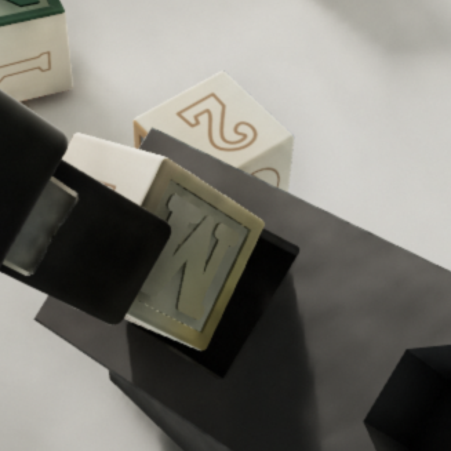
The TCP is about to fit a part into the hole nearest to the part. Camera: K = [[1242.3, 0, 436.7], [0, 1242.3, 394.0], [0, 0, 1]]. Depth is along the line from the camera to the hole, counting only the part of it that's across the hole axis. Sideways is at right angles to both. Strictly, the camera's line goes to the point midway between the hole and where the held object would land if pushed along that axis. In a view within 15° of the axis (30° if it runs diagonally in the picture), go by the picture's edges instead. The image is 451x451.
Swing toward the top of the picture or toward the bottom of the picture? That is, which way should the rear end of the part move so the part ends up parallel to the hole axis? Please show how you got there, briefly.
Leading end at [190, 271]
10 mm back along its center line: [157, 252]
If it were straight, that would be at [161, 251]
The difference has a component of 2.1 px toward the bottom of the picture
At about 4.86 px/mm, that's 2.1 / 4.86 = 0.4 mm
Its rear end leans asin(0.4 / 10) = 2° that way, so its leading end points toward the top of the picture
=> Up

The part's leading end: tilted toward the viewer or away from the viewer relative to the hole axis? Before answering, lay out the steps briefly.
If it were straight, the part would be seen about 45° from end-on
It's seen about 50° from end-on
Its rear end leans 50 - 45 = 5° away from the viewer, so its leading end points toward the viewer
=> Toward

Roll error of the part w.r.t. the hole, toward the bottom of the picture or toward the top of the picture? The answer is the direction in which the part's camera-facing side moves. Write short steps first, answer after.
Across its leading end, its midline runs from [160, 334] to [220, 208]
Matched to the hole, that would run from [156, 332] to [225, 209]
So it's rolled about 6° toward the top of the picture
=> Up

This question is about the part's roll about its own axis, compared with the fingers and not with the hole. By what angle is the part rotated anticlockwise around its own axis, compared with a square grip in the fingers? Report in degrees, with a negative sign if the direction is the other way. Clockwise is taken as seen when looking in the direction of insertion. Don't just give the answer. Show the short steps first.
Across its leading end, its midline runs from [160, 334] to [220, 208]
Square in the fingers, that would run from [155, 331] to [226, 210]
So it's rolled about 7° anticlockwise
=> 7

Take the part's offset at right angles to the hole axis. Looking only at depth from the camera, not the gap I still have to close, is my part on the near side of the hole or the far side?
It's on the far side.

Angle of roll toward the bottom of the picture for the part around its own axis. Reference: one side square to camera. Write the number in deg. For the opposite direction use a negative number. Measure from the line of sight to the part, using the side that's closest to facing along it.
-6

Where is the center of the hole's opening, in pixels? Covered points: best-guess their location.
[210, 285]

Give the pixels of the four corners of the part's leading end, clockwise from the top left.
[176, 194], [268, 222], [206, 353], [118, 316]

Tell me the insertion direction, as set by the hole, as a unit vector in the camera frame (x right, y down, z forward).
[0.44, 0.31, 0.84]

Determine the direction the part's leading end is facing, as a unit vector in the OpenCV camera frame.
[0.53, 0.31, 0.79]

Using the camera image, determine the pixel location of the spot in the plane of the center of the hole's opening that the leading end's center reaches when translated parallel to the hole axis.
[199, 276]

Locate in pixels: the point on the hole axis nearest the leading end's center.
[201, 280]
